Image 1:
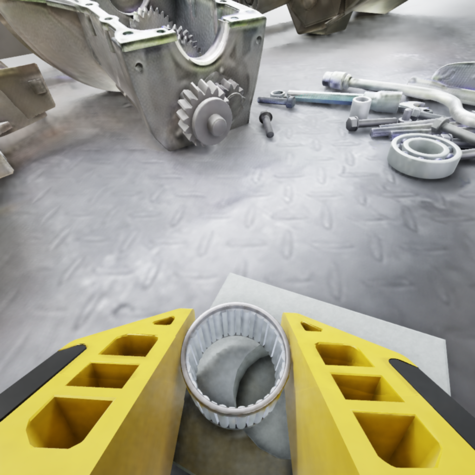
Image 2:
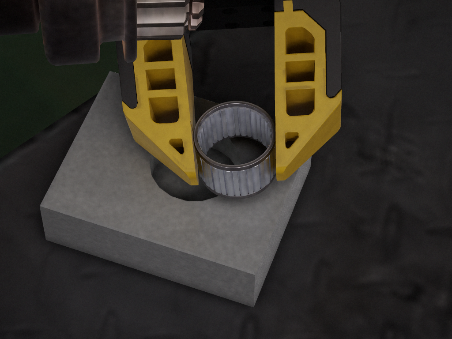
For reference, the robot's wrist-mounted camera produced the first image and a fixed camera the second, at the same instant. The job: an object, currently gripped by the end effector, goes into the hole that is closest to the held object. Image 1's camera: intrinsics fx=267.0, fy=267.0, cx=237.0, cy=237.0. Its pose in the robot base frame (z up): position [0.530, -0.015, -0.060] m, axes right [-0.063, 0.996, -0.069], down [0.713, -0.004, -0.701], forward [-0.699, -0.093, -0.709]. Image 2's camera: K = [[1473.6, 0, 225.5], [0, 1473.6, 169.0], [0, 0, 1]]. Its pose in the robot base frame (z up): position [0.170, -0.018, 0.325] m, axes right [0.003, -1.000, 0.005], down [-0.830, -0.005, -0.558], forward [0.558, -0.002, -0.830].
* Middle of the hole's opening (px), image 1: (285, 391)
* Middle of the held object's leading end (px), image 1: (235, 375)
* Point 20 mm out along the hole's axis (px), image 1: (289, 371)
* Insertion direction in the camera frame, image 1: [0.07, 0.70, 0.71]
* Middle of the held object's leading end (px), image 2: (238, 166)
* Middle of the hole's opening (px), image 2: (195, 163)
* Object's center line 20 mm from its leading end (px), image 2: (235, 137)
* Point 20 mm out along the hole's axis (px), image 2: (194, 134)
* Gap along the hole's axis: 3 mm
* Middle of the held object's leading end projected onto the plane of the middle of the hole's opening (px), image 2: (238, 170)
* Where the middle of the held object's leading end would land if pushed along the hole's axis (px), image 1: (236, 378)
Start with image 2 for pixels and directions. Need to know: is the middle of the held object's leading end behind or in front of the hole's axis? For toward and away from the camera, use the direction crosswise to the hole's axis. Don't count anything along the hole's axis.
In front
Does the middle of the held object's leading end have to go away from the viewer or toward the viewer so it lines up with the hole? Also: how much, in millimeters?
Away, 4 mm
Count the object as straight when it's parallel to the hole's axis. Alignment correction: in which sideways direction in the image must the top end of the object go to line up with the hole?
Right
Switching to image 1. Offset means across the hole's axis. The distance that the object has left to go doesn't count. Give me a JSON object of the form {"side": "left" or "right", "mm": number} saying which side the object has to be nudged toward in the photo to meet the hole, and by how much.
{"side": "right", "mm": 17}
